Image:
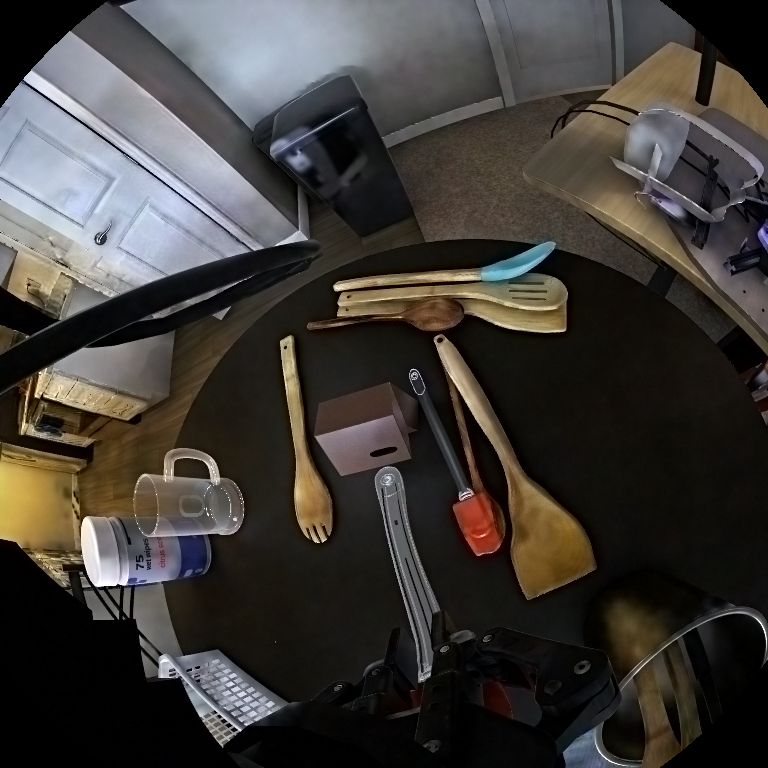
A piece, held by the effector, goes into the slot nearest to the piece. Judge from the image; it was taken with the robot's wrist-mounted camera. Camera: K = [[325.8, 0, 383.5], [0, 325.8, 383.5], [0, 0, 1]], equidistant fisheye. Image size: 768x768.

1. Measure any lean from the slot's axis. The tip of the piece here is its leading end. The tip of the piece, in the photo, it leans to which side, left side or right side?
left
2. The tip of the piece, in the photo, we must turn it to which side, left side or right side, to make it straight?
right
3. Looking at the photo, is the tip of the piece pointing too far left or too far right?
It's pointing too far left.
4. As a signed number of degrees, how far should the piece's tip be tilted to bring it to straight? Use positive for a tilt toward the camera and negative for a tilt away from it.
+8°
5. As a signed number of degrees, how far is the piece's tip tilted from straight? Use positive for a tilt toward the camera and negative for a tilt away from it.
-8°
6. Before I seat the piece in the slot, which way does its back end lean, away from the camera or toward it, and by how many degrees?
Toward the camera, by 8 degrees.
